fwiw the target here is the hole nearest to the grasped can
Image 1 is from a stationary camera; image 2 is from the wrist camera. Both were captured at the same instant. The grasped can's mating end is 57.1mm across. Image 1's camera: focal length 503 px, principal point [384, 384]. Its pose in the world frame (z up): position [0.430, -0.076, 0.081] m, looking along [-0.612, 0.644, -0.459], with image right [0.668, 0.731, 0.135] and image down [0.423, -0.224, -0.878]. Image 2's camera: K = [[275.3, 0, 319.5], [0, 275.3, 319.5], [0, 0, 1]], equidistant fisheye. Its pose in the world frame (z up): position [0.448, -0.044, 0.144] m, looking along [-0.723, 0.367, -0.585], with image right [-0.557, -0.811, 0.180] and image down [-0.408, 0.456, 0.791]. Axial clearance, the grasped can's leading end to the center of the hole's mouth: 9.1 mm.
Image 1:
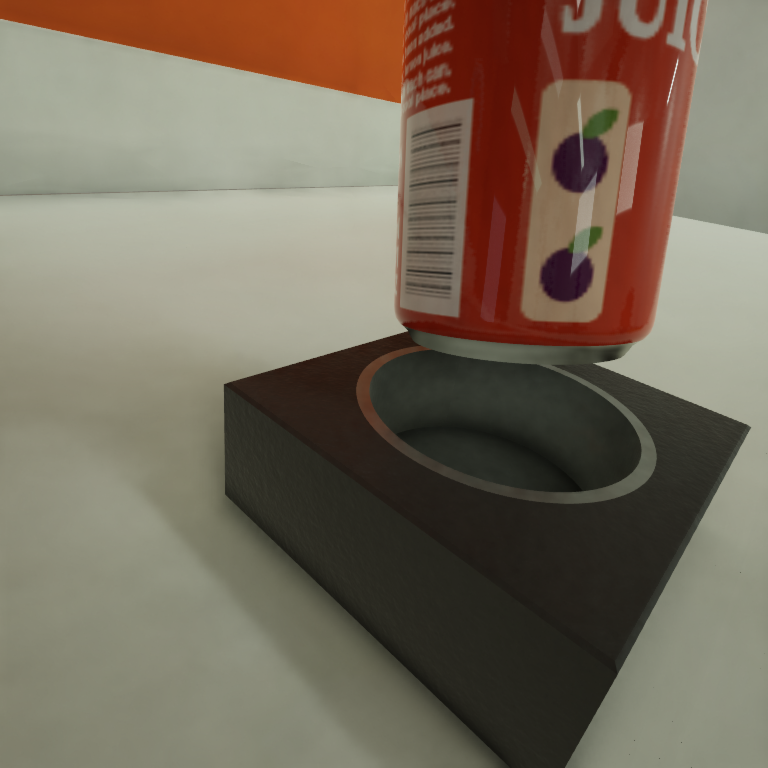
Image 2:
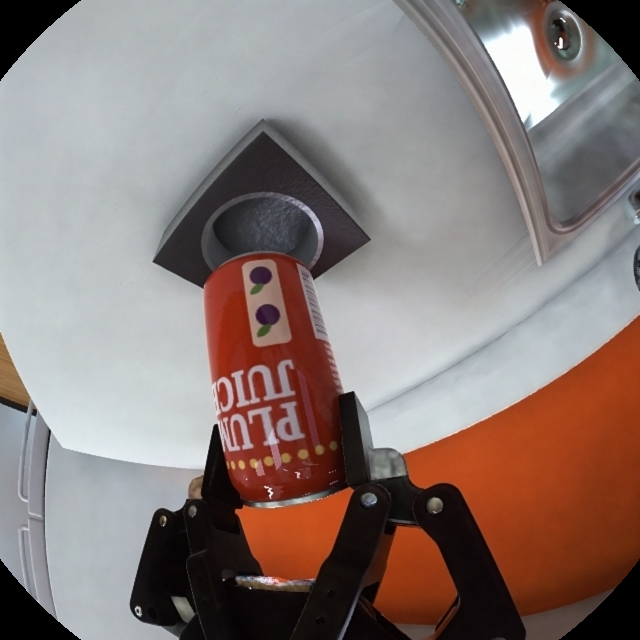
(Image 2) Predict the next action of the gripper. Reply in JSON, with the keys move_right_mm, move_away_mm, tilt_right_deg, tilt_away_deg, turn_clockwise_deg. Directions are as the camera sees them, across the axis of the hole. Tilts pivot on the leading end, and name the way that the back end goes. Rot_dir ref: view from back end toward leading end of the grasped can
{"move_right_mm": 3.9, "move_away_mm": -14.0, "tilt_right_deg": -6, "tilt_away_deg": -13, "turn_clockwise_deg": 0}
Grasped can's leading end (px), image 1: [513, 343]
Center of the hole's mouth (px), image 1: [500, 404]
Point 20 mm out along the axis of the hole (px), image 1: [525, 318]
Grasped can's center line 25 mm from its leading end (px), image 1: [524, 233]
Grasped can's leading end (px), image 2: [256, 279]
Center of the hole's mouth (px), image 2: [262, 247]
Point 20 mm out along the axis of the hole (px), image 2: [264, 273]
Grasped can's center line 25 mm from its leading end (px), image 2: [263, 322]
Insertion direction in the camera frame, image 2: [-0.18, -0.79, 0.59]
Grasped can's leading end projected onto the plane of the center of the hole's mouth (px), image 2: [256, 267]
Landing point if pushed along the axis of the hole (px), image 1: [504, 377]

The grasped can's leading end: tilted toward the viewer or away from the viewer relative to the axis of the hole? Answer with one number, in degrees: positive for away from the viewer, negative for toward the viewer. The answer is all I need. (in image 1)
-10.5

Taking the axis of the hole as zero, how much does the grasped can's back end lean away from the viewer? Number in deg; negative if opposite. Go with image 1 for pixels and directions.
+10.5
